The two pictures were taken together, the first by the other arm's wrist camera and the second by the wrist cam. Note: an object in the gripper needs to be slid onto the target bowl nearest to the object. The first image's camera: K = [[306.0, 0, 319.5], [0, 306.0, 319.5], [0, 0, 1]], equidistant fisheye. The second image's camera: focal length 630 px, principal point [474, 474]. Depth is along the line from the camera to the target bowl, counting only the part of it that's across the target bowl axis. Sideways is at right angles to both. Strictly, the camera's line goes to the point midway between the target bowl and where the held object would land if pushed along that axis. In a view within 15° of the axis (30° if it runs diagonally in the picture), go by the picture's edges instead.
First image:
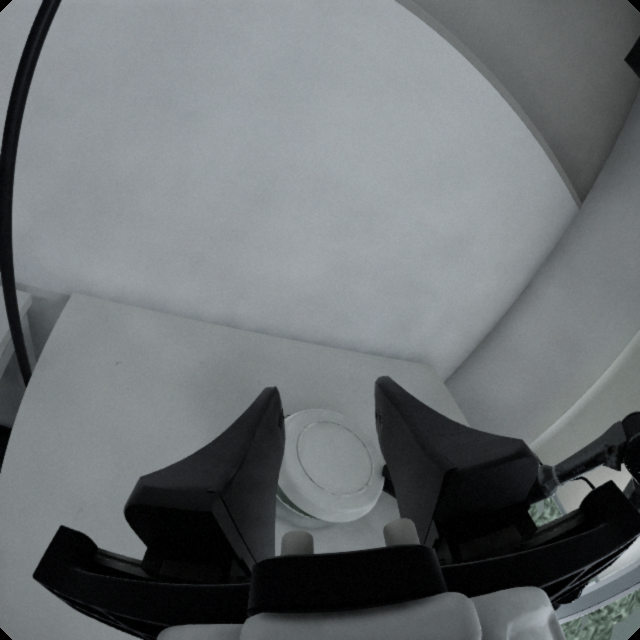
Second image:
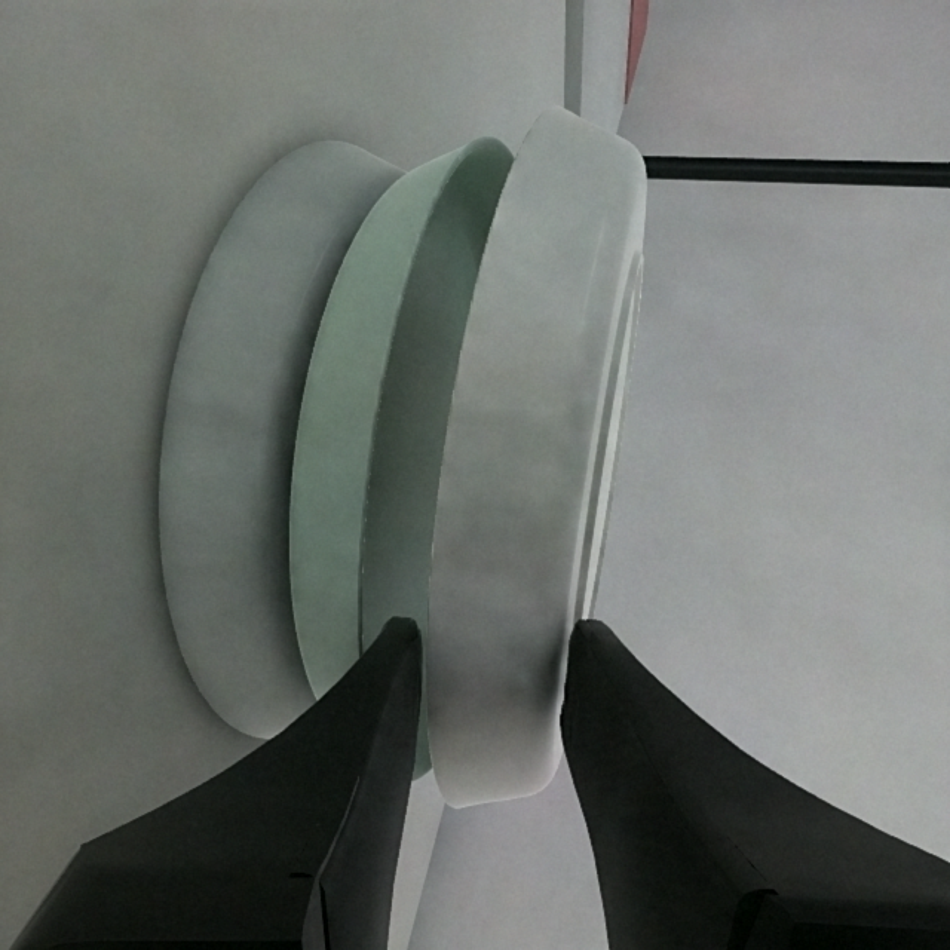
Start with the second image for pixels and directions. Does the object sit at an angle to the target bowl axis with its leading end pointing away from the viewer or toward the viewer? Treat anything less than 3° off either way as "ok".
ok

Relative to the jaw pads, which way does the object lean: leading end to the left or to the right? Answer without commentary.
left

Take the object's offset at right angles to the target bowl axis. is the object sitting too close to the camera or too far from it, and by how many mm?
too close to the camera, 9.3 mm

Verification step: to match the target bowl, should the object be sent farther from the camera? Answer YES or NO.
YES

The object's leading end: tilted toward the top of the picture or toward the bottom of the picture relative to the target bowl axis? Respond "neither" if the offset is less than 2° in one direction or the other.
neither

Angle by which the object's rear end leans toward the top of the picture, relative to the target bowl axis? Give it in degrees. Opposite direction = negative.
-0.8

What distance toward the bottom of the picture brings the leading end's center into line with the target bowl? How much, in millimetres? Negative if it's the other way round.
2.1

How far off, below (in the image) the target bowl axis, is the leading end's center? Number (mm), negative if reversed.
-2.1
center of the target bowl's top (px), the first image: [320, 462]
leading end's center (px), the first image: [329, 462]
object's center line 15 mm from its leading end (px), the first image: [334, 458]
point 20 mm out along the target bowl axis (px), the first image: [326, 456]
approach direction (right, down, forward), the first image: [-0.45, 0.74, 0.50]
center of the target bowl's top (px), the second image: [483, 466]
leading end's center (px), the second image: [532, 466]
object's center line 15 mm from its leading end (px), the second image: [582, 473]
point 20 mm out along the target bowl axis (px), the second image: [546, 474]
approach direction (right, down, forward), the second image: [-0.96, -0.13, 0.23]
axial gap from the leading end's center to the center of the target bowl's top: 16.7 mm
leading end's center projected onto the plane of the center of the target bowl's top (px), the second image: [477, 458]
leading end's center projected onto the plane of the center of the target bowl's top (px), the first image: [324, 467]

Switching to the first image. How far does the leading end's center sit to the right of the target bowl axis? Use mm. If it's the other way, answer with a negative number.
9.4

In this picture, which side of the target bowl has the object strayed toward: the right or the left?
It has strayed toward the right.
